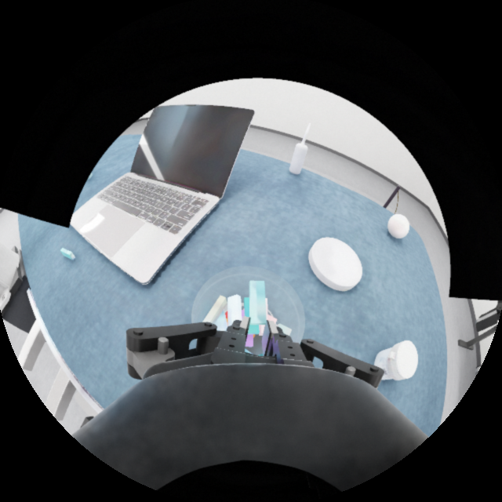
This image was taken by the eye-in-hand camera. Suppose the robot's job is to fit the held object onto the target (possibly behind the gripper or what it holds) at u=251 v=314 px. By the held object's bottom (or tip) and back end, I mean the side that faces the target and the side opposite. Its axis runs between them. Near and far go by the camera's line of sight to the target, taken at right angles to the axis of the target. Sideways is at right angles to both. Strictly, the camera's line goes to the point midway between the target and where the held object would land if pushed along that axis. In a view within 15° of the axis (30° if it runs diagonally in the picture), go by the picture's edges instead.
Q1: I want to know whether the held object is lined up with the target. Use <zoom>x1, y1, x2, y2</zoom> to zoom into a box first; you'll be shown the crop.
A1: <zoom>210, 250, 310, 350</zoom>
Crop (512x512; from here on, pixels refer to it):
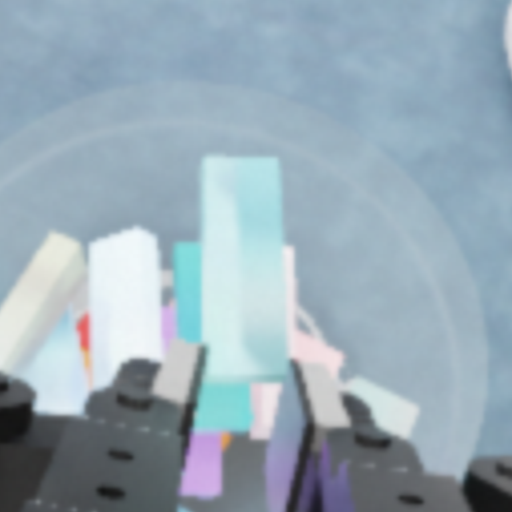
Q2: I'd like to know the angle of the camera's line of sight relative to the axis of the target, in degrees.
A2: 20°
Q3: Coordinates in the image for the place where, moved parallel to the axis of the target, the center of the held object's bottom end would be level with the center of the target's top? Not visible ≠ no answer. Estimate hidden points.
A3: (217, 322)
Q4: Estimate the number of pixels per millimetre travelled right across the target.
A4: 4.7
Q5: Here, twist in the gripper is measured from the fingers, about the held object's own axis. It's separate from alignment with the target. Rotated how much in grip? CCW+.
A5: +11°
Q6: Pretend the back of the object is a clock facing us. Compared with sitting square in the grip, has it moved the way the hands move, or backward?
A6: It has moved backward, 11°.
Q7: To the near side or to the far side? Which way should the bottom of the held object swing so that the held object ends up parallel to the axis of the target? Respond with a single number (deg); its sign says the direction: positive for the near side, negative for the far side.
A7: 6
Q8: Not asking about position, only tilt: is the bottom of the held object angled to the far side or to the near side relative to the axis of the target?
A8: far side
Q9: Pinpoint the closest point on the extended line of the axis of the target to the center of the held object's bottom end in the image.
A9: (235, 284)
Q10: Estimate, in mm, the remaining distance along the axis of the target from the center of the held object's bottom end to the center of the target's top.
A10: Can't tell exactly from this far: about 13 to 34 mm. A closer look would help.
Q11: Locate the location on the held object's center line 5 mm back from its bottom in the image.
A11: (243, 266)
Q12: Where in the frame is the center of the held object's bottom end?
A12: (240, 274)
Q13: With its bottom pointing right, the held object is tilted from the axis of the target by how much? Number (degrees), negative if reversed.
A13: 0
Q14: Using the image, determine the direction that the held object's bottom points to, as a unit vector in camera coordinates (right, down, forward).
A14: [-0.10, 0.55, 0.83]
